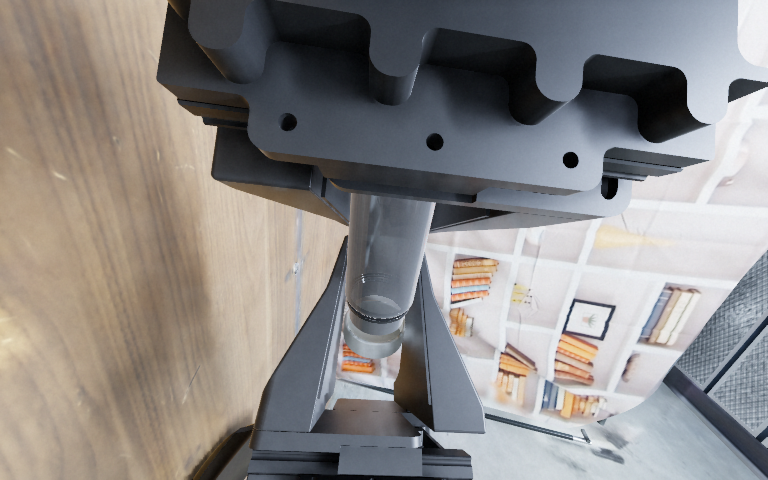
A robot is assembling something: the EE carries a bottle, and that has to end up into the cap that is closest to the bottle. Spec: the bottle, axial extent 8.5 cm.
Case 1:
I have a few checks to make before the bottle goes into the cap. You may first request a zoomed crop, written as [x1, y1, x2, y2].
[270, 150, 510, 390]
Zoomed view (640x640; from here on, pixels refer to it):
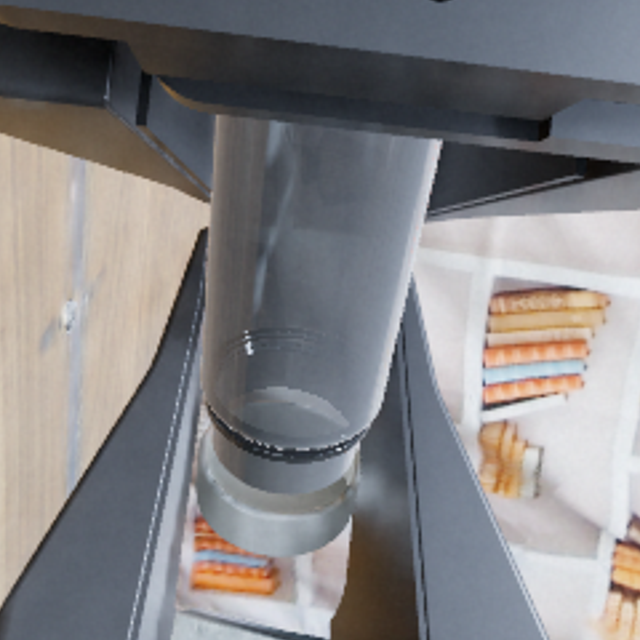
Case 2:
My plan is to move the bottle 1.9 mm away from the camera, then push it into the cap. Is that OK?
Not yet. Swing the bottle's back end 3 degrees away from the camera, pivoting on its leading end. Then make that move, and push it straight in.
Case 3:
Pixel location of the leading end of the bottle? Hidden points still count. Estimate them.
(284, 435)
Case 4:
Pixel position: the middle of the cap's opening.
(280, 451)
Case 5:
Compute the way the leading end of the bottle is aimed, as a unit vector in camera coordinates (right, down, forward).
[-0.12, 0.88, 0.46]
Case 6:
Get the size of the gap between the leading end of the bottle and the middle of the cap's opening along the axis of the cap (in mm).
6.2
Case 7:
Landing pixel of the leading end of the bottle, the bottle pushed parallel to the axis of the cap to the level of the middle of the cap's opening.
(280, 458)
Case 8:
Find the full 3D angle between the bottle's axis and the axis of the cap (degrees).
3
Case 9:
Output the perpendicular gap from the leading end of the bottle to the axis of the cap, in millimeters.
1.9
